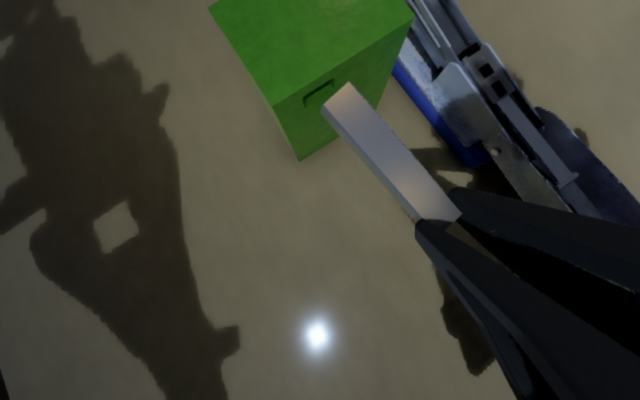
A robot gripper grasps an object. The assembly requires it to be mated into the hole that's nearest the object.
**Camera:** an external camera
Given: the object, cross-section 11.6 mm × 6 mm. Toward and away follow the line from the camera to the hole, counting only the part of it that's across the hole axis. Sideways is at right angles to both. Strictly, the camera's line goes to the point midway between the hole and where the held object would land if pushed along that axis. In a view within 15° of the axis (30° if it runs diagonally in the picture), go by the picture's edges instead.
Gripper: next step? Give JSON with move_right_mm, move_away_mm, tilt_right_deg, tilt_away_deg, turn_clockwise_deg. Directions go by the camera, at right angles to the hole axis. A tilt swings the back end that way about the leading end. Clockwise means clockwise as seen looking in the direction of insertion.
{"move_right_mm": -3.2, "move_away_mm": 4.4, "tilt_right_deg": -6, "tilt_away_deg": -12, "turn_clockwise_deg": -1}

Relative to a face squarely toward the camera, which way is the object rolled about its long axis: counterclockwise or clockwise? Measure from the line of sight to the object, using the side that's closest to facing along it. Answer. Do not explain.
clockwise
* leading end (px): [334, 97]
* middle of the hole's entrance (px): [319, 93]
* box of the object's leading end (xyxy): [320, 79, 350, 113]
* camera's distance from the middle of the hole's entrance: 8.2 cm
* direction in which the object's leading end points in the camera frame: [-0.67, -0.74, -0.07]
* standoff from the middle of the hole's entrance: 7 mm
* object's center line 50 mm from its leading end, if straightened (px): [430, 236]
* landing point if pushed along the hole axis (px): [323, 80]
